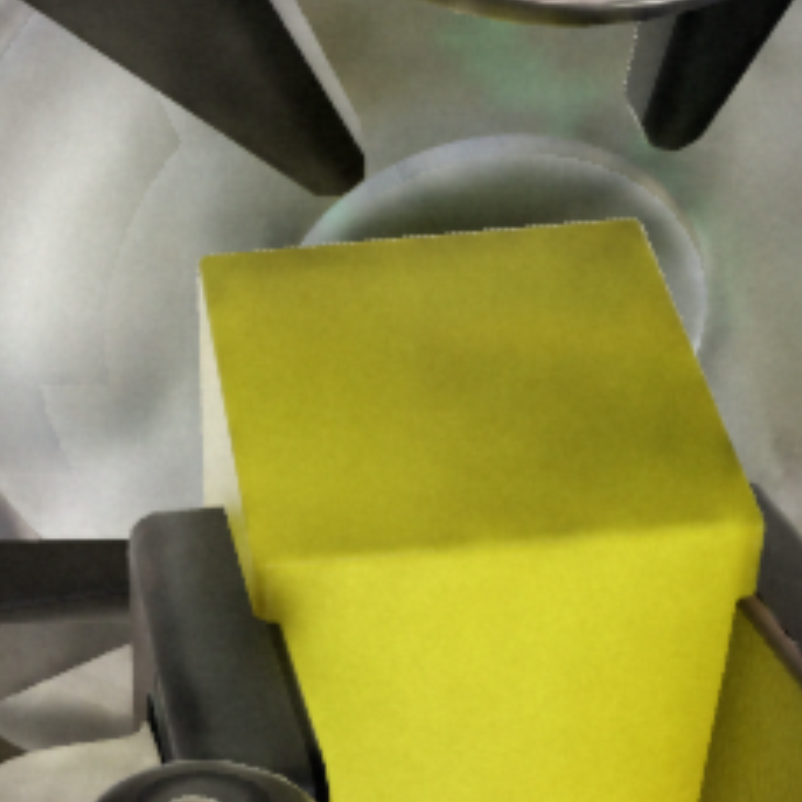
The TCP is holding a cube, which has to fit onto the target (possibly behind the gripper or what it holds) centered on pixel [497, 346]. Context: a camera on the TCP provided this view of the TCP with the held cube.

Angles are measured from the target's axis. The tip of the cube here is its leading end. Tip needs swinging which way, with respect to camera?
Away from the camera.
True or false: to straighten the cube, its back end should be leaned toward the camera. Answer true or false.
true
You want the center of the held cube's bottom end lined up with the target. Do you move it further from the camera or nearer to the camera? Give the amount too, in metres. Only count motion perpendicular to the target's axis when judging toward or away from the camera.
0.0021 m further
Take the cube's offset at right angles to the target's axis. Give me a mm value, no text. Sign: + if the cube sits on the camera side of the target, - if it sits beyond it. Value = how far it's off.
2.1
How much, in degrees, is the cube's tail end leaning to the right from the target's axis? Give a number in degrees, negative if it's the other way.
0
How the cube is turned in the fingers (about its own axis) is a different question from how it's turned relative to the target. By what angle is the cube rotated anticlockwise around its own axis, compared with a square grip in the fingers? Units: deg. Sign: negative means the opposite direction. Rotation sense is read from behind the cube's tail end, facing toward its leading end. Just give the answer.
3
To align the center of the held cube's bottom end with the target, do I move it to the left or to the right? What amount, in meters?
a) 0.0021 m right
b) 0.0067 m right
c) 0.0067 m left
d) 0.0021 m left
b
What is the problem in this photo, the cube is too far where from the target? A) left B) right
A
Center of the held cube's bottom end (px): (413, 400)
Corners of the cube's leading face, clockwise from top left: (196, 250), (640, 212), (609, 534), (205, 571)
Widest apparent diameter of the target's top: 420 px
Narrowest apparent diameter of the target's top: 318 px
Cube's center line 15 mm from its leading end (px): (455, 554)
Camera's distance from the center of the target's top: 18.8 cm
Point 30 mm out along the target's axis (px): (599, 651)
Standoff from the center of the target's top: 0.0054 m
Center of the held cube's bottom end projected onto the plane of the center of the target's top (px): (399, 350)
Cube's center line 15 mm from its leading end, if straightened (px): (455, 549)
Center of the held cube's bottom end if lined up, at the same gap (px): (514, 395)
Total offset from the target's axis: 0.0070 m
